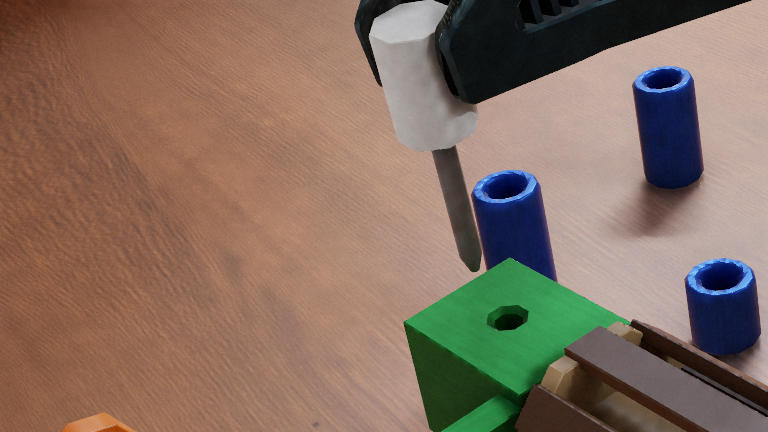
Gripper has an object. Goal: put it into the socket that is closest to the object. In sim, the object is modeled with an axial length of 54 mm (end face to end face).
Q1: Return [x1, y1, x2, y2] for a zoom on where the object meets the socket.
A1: [350, 70, 630, 350]
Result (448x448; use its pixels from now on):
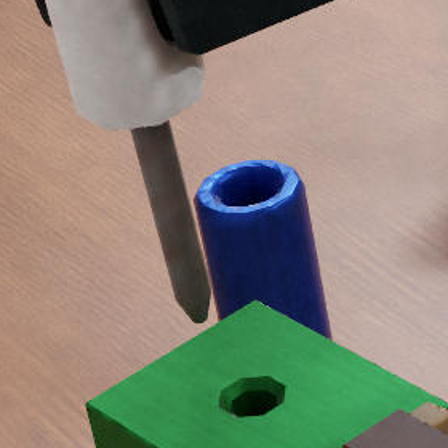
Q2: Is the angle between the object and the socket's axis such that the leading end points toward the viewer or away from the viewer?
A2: Away
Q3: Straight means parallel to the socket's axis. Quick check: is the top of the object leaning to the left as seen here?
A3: Yes.
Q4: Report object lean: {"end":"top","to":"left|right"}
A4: {"end":"top","to":"left"}
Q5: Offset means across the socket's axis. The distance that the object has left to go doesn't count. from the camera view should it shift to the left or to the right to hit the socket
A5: to the right
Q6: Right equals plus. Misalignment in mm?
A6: -4 mm
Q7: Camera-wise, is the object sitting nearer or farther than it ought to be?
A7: nearer
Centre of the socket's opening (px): (252, 396)
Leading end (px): (200, 320)
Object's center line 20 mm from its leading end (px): (164, 182)
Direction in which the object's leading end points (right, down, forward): [0.24, 0.80, 0.55]
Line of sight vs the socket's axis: 54.4°
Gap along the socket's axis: 13 mm
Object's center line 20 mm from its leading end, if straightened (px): (170, 176)
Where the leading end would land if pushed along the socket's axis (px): (219, 409)
